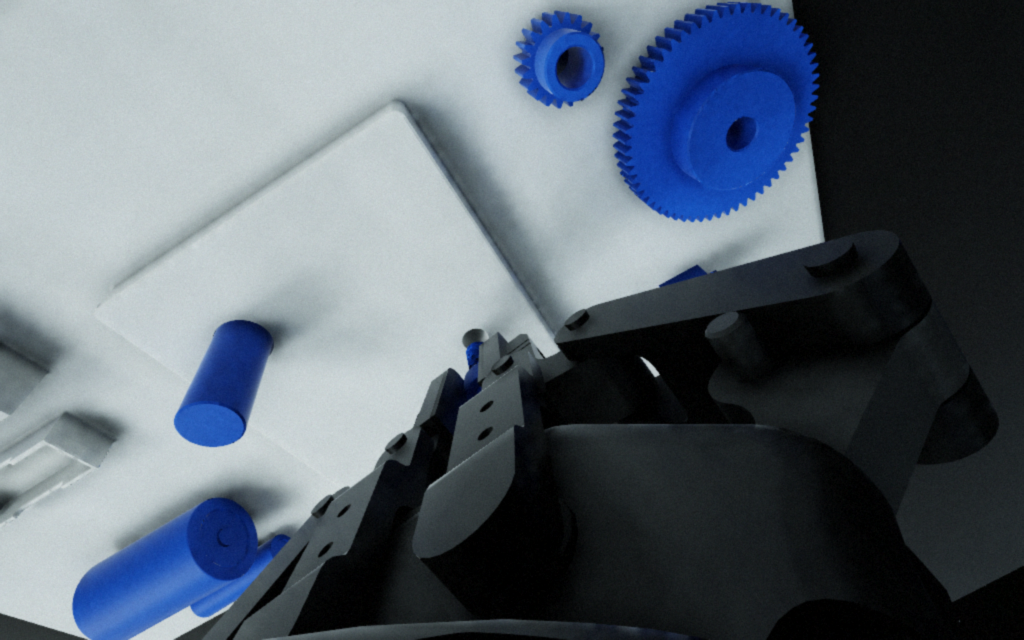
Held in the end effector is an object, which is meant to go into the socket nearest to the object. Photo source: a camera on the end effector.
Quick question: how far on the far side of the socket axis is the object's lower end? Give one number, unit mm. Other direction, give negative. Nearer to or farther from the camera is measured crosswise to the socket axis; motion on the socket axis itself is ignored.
0.4
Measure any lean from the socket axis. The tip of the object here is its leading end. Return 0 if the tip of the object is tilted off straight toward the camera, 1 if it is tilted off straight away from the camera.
1
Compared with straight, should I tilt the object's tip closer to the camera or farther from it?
Closer to the camera.
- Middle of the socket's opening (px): (475,339)
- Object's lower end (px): (478,351)
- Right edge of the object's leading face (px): (489,348)
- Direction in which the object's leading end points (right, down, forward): [-0.17, -0.37, 0.91]
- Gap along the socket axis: 6.4 mm
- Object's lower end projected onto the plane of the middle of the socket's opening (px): (475,340)
